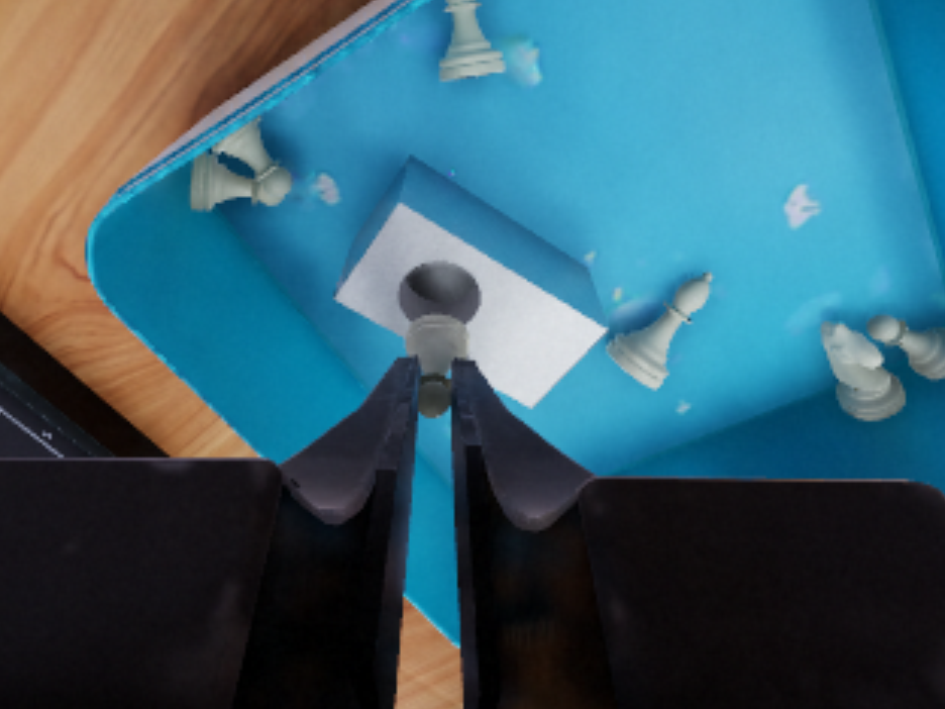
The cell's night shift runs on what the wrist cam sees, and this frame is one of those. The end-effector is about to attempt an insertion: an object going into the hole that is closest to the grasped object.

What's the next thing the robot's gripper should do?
Tilt the object's rear end 11° toward the camera, pivoting on its leading end. Shift the object 9 mm toward the camera. Then slide it straight in.

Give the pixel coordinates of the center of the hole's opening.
(439, 297)

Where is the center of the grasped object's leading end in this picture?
(437, 336)

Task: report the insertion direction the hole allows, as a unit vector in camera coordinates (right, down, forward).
[0.03, -0.49, 0.87]

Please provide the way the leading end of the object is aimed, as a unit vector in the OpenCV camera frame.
[0.05, -0.64, 0.77]

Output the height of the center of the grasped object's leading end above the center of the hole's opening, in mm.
4

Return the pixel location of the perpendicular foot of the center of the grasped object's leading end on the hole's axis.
(438, 306)

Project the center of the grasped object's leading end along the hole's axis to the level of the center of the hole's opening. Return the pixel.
(438, 327)
